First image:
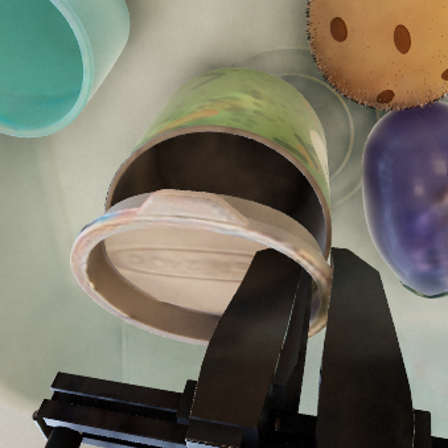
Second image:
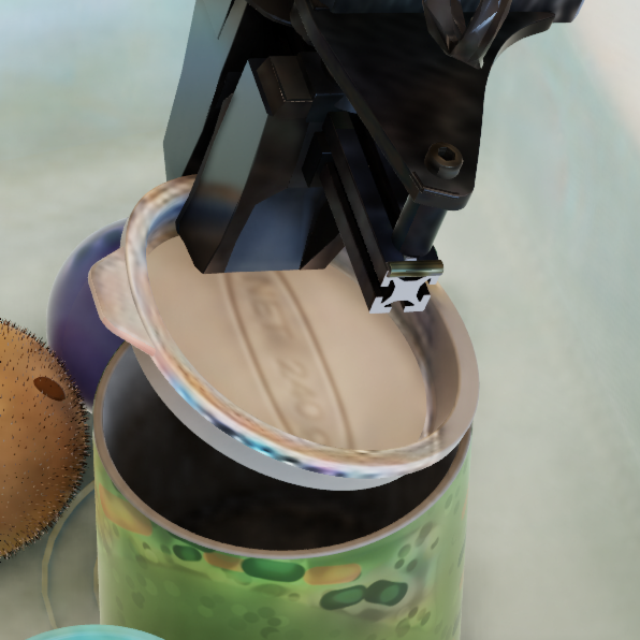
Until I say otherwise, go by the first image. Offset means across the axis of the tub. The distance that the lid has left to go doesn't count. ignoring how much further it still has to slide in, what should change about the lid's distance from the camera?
make it farther
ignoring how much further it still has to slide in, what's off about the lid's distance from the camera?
it's too close
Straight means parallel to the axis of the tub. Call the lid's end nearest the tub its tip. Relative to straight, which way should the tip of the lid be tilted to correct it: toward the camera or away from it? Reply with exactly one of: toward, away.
away
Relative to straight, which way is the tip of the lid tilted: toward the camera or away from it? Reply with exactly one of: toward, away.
toward
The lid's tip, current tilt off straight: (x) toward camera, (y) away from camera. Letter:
x
